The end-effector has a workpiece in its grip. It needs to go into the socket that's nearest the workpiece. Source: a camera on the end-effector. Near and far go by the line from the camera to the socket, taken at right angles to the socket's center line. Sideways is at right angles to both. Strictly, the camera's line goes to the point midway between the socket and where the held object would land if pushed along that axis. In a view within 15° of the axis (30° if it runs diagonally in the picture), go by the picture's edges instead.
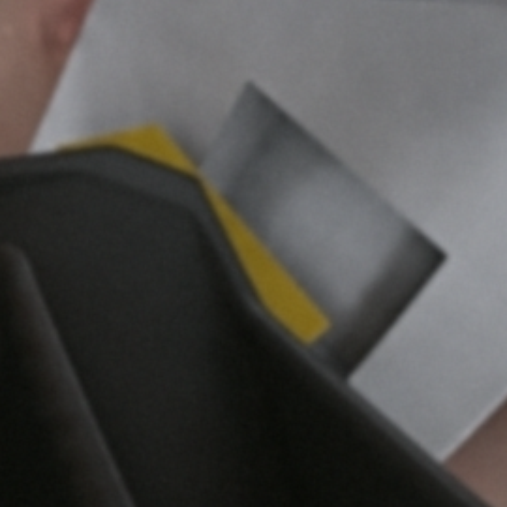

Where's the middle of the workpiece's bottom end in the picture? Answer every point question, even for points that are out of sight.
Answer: (161, 299)
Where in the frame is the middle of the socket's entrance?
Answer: (282, 258)
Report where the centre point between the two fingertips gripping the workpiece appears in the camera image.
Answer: (77, 275)
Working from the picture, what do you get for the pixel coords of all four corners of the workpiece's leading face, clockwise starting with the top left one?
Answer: (156, 121), (331, 323), (164, 459), (21, 274)
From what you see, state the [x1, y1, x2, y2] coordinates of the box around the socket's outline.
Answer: [148, 78, 449, 423]
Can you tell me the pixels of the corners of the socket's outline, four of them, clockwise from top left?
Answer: (248, 78), (449, 255), (310, 423), (148, 256)
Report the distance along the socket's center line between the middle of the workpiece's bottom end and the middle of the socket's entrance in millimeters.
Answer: 13.4 mm
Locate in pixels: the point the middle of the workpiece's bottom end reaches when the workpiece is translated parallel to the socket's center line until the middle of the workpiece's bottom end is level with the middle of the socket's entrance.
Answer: (229, 266)
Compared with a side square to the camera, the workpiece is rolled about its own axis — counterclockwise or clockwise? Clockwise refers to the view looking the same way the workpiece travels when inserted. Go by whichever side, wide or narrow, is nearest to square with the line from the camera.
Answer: Counterclockwise
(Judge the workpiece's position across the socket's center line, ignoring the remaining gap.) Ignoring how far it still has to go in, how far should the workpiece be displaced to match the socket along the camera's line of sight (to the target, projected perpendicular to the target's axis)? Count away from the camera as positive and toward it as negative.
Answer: -8.7 mm
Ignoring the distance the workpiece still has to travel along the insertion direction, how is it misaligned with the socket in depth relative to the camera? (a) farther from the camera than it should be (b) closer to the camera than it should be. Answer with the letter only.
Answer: a
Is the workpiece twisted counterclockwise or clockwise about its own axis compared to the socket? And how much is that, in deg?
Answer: Clockwise, 8 deg
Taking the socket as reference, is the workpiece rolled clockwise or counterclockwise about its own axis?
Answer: Clockwise
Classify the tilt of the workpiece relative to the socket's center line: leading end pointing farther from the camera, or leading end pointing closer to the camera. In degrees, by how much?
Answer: Farther, 11 deg
